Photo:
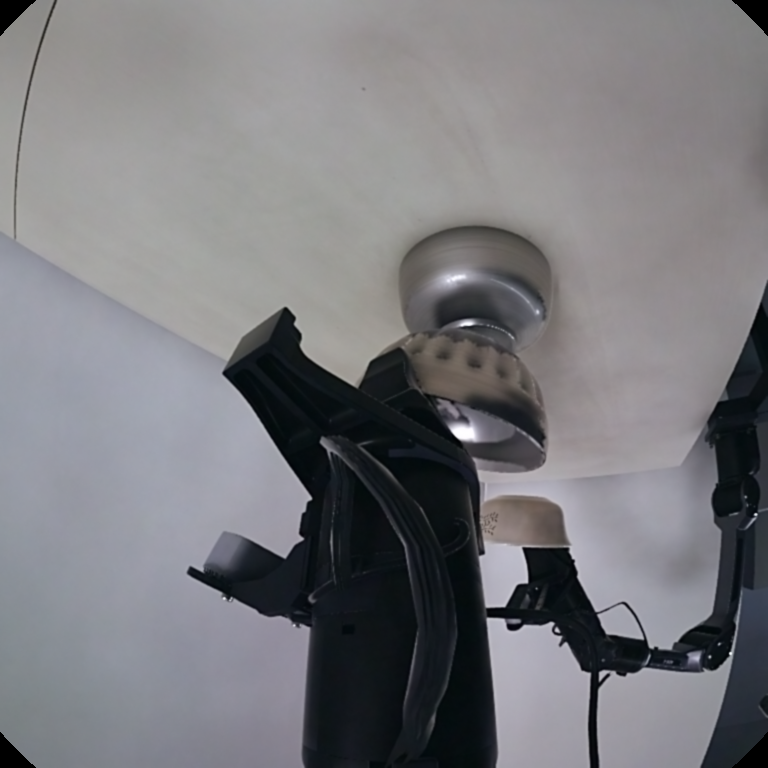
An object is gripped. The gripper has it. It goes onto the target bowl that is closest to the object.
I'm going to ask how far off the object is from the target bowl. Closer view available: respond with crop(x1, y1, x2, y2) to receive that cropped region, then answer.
crop(370, 260, 590, 480)
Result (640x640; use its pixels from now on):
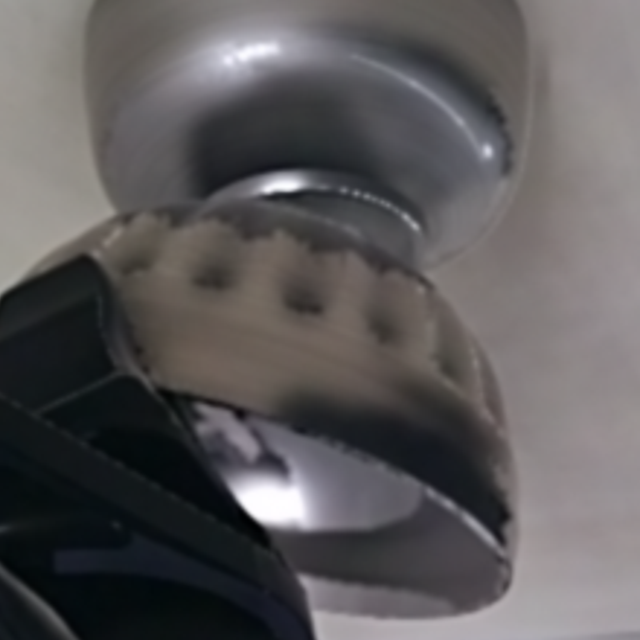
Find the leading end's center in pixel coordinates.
(288, 276)
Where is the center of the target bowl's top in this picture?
(308, 255)
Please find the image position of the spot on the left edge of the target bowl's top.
(190, 254)
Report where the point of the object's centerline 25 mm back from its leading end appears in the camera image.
(263, 362)
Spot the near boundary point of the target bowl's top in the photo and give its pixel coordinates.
(310, 188)
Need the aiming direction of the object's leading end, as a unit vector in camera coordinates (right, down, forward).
[0.35, -0.87, 0.36]
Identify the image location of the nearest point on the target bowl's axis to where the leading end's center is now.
(308, 310)
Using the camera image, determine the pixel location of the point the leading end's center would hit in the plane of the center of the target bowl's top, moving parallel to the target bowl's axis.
(289, 219)
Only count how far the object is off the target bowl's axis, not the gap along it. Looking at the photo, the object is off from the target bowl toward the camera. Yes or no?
Yes
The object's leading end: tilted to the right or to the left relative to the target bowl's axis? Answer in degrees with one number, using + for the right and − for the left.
13
